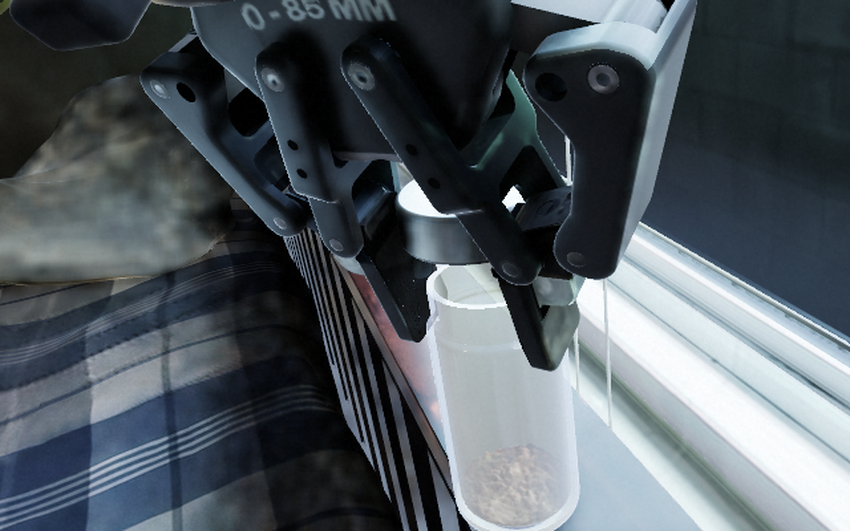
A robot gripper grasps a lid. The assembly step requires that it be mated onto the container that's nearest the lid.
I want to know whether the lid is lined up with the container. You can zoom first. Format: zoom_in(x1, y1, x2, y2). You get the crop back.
zoom_in(370, 180, 610, 420)
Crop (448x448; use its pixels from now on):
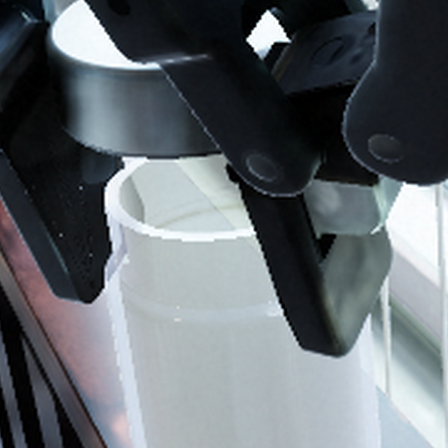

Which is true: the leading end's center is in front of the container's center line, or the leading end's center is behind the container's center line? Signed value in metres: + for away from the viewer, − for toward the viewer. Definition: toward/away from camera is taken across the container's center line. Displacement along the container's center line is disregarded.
-0.0046

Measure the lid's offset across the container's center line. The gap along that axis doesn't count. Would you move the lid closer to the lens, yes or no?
No

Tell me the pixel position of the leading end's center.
(201, 93)

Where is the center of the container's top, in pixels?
(222, 181)

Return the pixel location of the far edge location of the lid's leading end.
(194, 41)

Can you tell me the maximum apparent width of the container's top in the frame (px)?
240

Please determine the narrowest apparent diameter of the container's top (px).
105

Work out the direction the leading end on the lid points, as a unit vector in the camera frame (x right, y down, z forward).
[0.16, 0.89, 0.43]

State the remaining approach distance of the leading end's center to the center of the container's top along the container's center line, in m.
0.0175 m

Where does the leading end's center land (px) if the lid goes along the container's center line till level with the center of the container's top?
(216, 195)
